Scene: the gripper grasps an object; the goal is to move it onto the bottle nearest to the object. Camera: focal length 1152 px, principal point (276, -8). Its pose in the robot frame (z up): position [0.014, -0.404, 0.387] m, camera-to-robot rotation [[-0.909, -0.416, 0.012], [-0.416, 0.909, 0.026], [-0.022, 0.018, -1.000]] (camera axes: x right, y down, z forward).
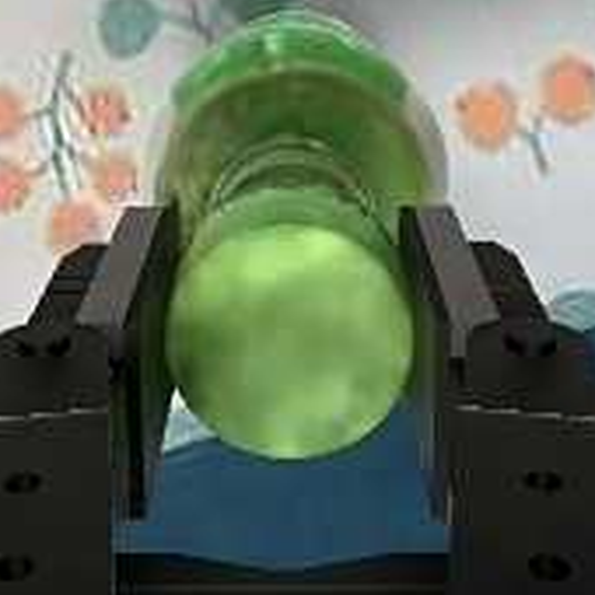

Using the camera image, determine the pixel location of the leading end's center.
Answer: (290, 289)
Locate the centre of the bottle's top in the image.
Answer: (291, 246)
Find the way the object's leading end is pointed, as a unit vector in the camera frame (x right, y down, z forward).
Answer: [0.02, -0.13, 0.99]
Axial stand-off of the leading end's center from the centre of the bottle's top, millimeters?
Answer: Hard to tell when looking along the axis: about 16 to 35 mm. A look from the side would help.
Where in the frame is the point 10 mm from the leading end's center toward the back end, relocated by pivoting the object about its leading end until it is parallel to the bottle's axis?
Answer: (289, 311)
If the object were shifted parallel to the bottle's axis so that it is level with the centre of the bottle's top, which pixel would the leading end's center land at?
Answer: (292, 247)
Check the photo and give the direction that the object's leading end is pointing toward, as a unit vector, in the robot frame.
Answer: [0.05, -0.10, -0.99]
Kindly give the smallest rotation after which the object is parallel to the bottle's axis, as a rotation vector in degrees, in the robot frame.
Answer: [6, 3, 0]
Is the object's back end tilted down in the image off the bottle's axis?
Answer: Yes
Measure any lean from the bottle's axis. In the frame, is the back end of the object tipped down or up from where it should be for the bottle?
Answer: down
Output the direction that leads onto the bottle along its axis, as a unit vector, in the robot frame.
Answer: [0.00, 0.00, -1.00]
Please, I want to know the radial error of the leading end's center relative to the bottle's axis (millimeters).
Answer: 0.2
